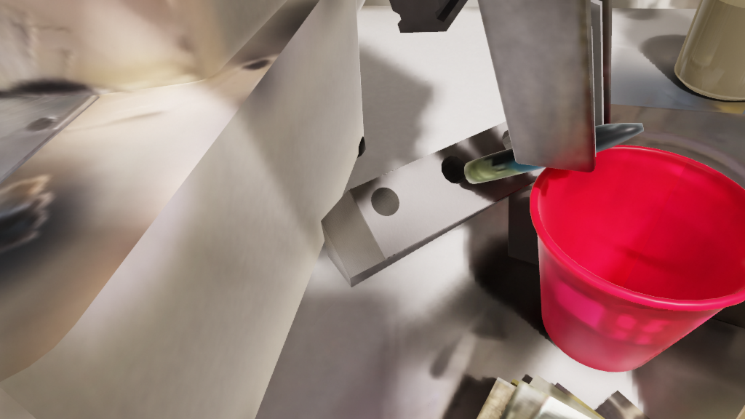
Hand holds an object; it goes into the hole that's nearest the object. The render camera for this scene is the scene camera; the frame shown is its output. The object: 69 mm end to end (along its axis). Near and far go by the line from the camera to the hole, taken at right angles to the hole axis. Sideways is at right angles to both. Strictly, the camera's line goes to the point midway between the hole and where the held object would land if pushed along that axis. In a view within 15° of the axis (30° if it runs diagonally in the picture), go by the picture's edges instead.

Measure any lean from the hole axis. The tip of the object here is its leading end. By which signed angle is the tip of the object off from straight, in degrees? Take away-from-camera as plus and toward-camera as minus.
-10°

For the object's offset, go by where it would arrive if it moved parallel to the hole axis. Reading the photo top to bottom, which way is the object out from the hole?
Toward the bottom

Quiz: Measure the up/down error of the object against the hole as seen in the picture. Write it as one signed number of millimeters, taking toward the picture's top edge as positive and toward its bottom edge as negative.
-5 mm

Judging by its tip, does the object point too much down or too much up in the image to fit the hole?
up

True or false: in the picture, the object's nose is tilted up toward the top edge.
True

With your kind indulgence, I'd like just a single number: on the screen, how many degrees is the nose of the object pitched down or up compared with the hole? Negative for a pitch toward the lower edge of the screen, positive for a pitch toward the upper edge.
+15°
